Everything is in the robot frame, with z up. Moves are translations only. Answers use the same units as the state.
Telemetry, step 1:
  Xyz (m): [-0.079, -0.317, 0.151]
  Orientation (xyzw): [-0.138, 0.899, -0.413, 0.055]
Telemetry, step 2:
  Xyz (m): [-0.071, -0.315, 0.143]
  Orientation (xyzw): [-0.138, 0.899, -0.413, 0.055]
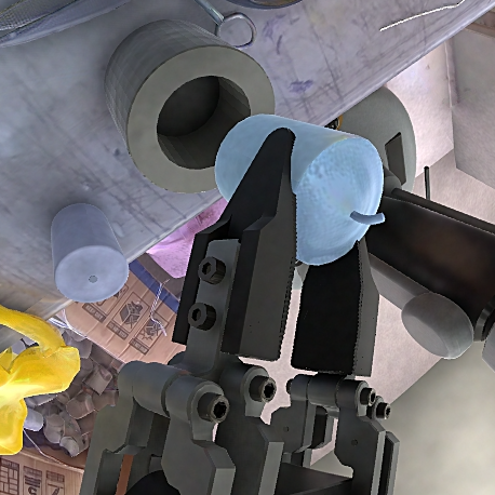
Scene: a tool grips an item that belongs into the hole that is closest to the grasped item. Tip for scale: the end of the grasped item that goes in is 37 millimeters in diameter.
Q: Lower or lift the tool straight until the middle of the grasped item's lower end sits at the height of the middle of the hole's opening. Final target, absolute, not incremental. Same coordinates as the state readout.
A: [-0.071, -0.315, 0.107]
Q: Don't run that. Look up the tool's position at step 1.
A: [-0.079, -0.317, 0.151]
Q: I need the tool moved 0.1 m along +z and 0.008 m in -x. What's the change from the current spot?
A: [-0.008, 0.000, 0.100]
